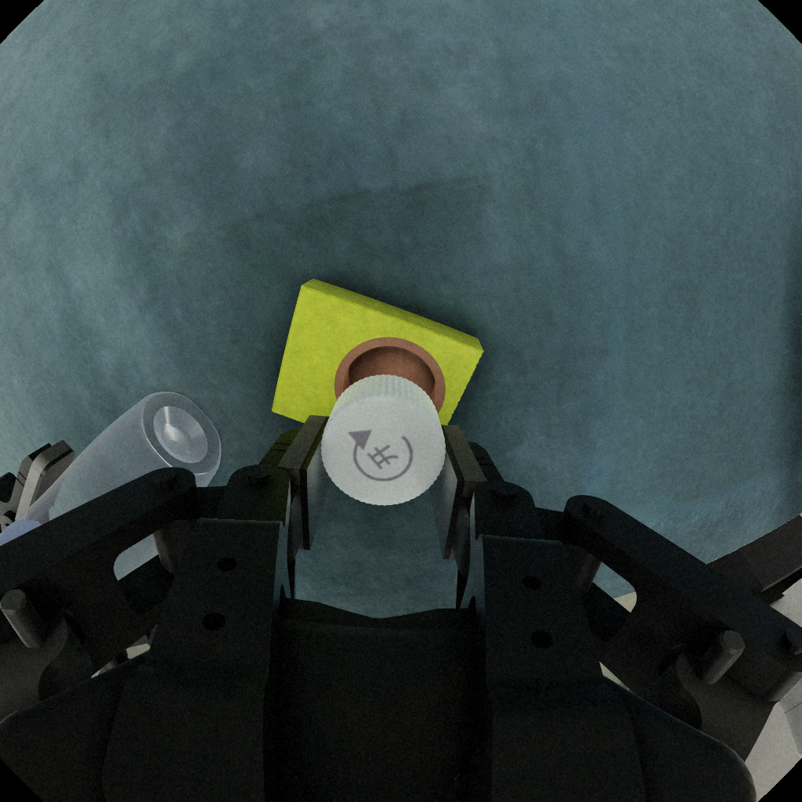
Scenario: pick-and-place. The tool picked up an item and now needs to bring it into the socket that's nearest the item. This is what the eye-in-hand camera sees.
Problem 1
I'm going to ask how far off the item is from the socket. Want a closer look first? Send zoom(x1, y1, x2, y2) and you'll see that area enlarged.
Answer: zoom(270, 310, 480, 520)
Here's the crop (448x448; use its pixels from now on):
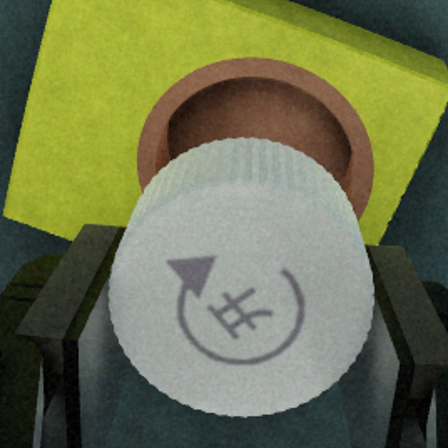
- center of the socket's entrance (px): [254, 171]
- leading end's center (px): [243, 249]
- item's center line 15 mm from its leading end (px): [241, 297]
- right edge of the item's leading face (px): [357, 266]
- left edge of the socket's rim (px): [156, 154]
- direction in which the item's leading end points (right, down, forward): [-0.02, -0.32, 0.95]
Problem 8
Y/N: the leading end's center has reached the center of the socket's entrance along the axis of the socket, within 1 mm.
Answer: no
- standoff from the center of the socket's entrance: 24.1 mm
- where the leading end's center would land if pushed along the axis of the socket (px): [257, 171]
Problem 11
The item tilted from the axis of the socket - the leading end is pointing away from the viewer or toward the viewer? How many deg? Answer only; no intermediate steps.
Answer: away, 10°
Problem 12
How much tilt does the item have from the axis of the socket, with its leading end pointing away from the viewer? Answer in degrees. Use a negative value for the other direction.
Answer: 10
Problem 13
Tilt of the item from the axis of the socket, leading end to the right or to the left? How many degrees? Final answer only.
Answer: left, 3°
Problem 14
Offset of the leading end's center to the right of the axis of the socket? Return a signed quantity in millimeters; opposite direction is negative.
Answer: 0.5
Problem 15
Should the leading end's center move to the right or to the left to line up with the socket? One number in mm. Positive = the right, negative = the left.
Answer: -0.5
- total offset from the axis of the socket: 0.5 mm
